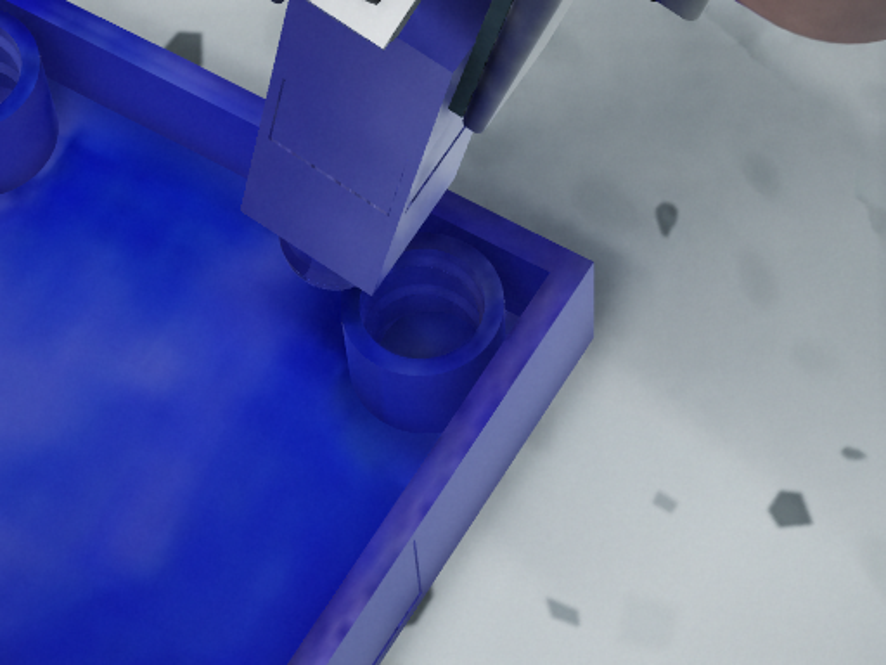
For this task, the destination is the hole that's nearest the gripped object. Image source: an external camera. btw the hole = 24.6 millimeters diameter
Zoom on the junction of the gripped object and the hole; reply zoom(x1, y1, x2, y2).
zoom(10, 0, 490, 480)
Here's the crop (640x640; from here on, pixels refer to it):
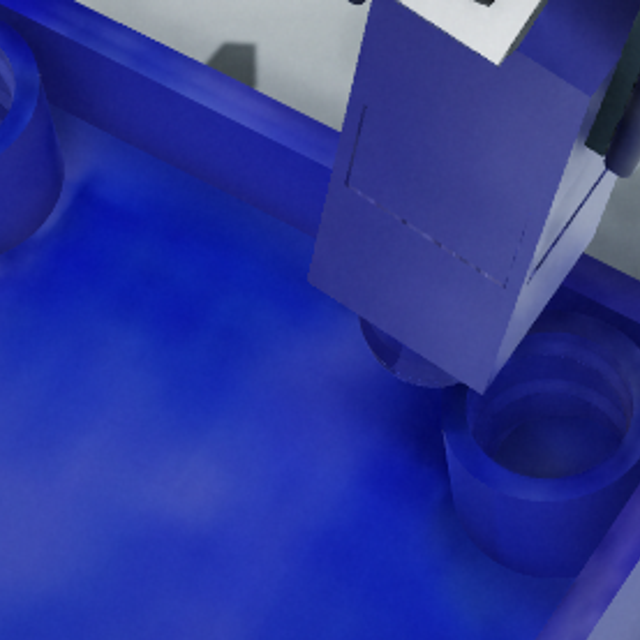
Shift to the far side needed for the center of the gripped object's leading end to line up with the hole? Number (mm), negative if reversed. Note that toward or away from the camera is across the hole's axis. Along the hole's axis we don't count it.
-11.8
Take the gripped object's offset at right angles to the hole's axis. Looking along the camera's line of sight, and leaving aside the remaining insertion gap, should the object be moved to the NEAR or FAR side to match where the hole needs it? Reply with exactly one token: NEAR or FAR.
NEAR
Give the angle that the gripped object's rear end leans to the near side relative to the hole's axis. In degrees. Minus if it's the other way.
+10
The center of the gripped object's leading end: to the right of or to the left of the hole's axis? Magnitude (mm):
16.1 mm left
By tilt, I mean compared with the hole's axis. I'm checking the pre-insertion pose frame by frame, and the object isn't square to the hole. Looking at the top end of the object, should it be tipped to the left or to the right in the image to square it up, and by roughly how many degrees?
To the left, about 10°
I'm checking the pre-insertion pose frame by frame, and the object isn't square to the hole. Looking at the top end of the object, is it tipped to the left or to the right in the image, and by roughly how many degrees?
To the right, about 10°
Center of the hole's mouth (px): [549, 404]
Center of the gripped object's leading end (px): [430, 324]
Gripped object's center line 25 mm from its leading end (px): [450, 259]
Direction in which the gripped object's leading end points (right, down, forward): [-0.15, 0.34, 0.93]
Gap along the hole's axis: 7.8 mm
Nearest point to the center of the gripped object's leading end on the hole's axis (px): [547, 378]
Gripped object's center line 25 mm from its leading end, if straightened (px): [417, 235]
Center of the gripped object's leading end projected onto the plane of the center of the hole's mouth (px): [434, 350]
